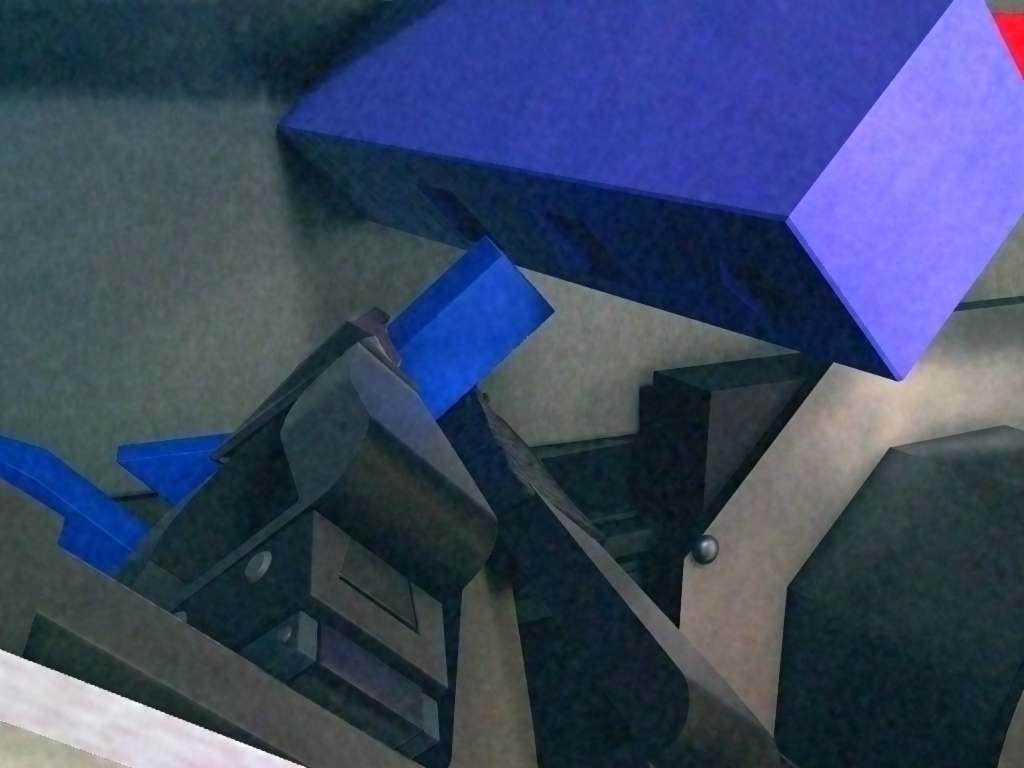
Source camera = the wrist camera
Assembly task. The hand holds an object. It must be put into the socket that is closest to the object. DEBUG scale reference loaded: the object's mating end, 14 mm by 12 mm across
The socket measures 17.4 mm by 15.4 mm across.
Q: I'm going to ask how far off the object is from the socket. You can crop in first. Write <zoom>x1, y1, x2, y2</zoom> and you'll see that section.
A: <zoom>300, 100, 650, 450</zoom>
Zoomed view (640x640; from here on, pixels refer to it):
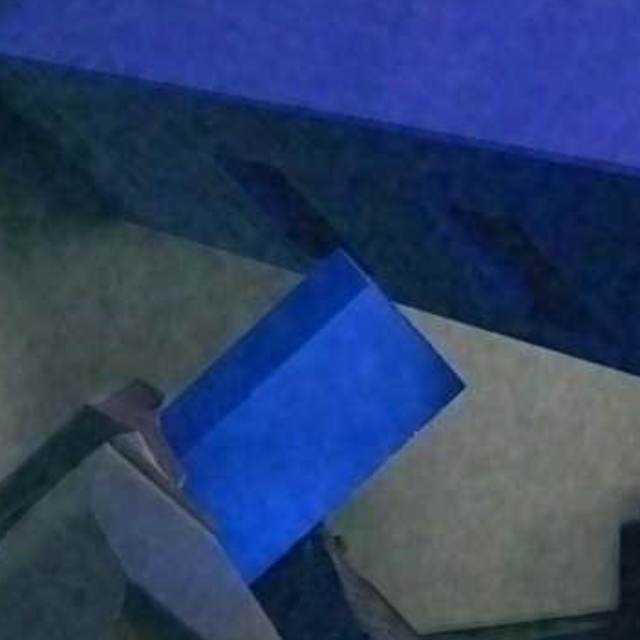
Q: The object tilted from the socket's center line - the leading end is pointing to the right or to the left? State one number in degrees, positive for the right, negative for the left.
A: 9
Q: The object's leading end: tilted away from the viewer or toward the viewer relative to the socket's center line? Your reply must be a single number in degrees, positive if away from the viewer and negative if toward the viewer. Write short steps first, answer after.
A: If it were straight, the object would be seen about 76° from end-on
It's seen about 91° from end-on
Its tail end leans 91 - 76 = 15° away from the viewer, so its leading end points toward the viewer
Answer: -15
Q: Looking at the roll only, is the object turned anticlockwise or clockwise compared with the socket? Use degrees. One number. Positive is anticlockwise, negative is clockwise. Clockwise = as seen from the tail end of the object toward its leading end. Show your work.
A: Across its leading end, its midline runs from (353,262) to (450,366)
Matched to the socket, that would run from (356,266) to (447,363)
So it's rolled about 7° anticlockwise
Answer: 7
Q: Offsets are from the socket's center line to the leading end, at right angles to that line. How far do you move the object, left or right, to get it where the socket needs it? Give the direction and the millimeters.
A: 5.9 mm right
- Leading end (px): (402,315)
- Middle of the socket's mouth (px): (519,272)
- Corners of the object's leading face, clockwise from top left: (338,244), (433,346), (468,387), (369,281)
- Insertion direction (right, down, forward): [0.61, -0.77, 0.17]
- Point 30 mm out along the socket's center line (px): (319,524)
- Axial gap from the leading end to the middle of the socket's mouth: 10.1 mm
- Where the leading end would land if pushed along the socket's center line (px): (469,232)
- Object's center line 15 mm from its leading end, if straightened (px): (301,441)
